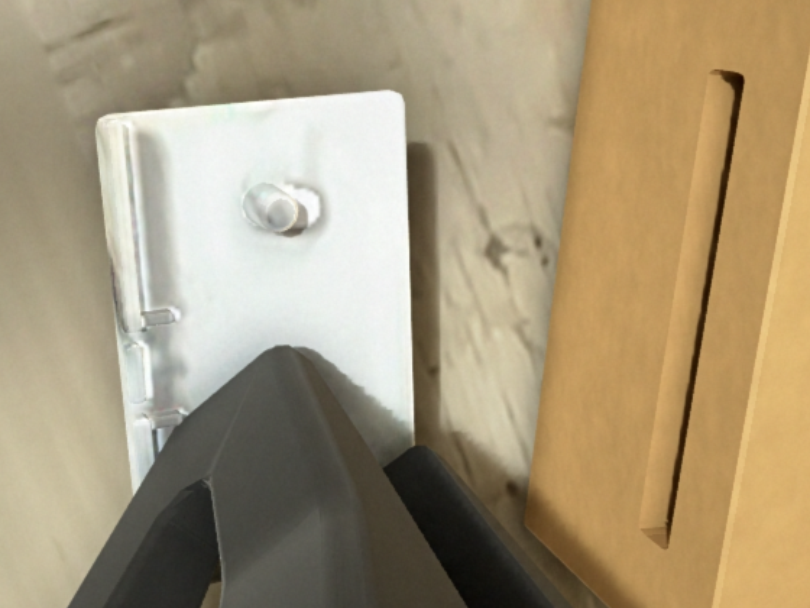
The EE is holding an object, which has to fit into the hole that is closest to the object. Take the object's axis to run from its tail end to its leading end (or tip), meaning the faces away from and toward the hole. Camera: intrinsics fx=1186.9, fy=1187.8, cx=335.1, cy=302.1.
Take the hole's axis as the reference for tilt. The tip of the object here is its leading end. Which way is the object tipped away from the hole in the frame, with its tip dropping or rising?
rising
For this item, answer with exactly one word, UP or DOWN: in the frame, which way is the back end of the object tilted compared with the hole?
DOWN
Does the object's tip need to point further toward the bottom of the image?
Yes
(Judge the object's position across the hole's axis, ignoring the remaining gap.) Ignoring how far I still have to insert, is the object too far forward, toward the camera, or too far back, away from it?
It's too far back.
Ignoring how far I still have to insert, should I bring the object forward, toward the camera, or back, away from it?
I should bring it forward.
